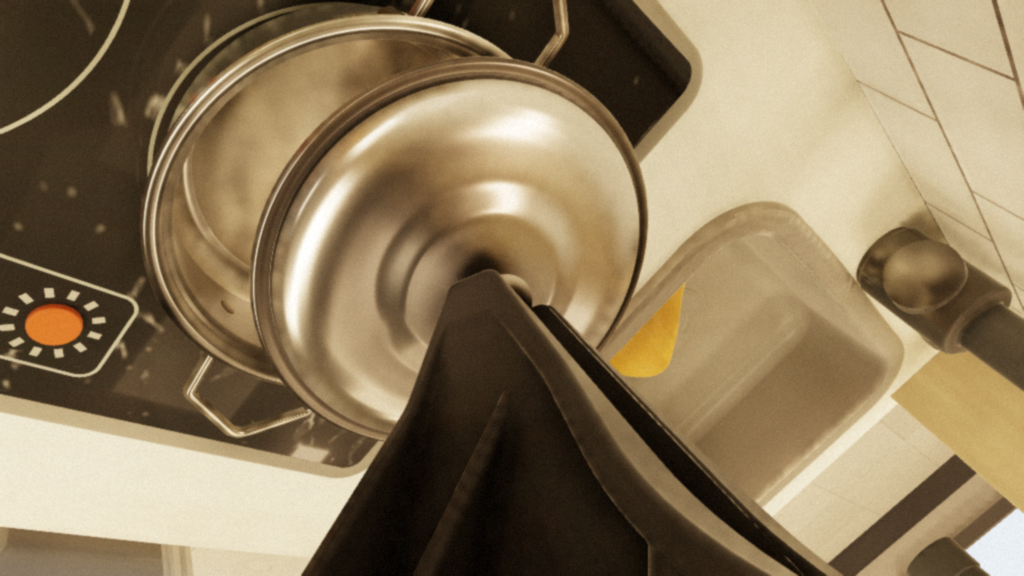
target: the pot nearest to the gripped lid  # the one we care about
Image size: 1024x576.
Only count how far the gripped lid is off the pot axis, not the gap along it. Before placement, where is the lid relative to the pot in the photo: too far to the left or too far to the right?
It's too far to the right.
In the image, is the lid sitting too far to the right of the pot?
Yes
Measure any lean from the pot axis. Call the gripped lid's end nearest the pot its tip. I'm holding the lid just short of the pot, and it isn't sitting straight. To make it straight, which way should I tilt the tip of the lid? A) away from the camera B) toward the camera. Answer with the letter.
B
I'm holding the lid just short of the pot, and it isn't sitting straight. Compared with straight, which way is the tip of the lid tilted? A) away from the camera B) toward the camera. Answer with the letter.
A
